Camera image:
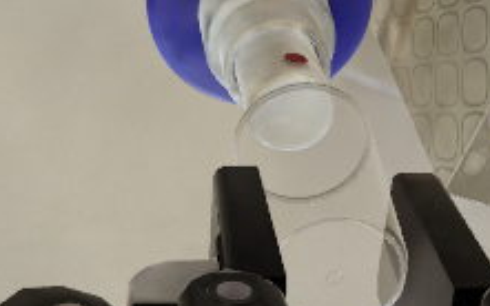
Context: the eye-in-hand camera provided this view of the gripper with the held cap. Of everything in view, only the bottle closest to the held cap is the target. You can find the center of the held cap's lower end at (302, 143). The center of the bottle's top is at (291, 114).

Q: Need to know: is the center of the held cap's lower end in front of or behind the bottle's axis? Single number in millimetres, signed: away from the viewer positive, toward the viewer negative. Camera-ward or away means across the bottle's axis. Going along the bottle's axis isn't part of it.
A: -3.8

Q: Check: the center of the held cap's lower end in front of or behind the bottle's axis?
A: In front

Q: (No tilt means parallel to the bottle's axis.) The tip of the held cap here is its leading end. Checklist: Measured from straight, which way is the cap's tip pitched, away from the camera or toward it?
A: The tip is pitched 2° toward the camera.
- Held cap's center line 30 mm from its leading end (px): (327, 249)
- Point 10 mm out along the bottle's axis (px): (299, 140)
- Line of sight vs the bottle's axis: 28°
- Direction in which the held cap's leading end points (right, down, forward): [-0.02, -0.53, 0.85]
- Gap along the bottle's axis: 17.9 mm
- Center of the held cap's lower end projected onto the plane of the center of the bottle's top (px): (288, 96)
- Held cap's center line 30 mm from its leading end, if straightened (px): (330, 243)
